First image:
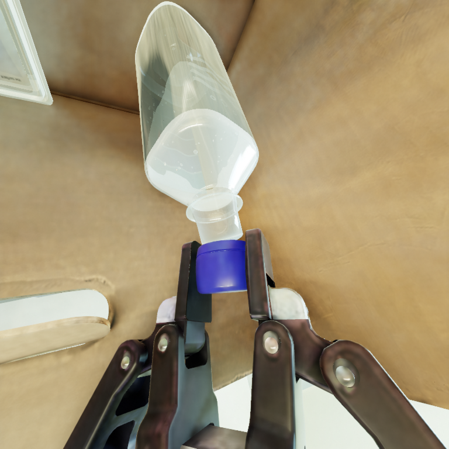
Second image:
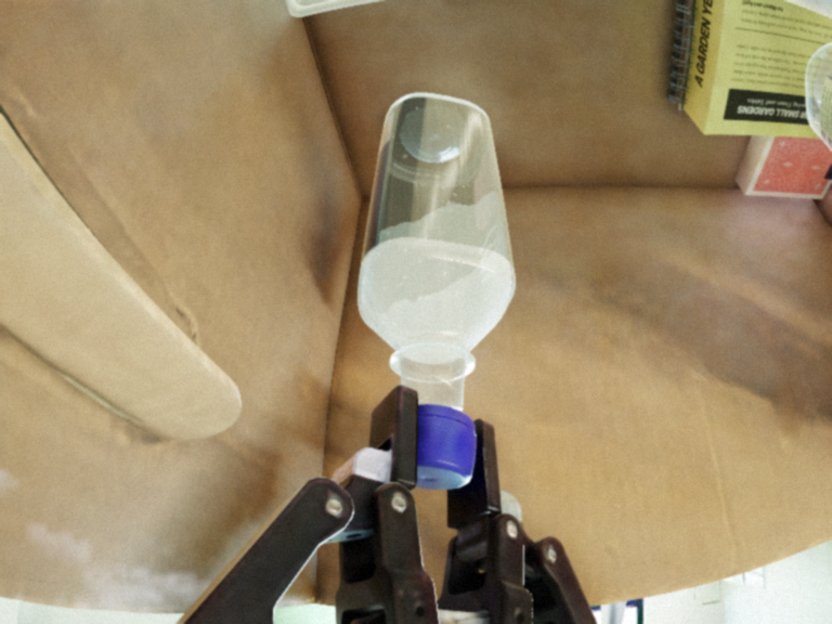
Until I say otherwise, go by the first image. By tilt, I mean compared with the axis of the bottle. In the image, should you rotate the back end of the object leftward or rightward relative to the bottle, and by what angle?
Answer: Rightward, 10°
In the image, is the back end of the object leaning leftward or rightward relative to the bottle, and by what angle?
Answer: Leftward, 10°
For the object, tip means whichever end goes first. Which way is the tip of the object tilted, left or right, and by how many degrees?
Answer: Right, 10 degrees
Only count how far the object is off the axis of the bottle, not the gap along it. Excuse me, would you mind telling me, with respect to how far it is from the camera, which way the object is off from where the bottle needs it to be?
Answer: Too near the camera
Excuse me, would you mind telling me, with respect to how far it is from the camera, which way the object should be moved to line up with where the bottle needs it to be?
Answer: Farther from the camera
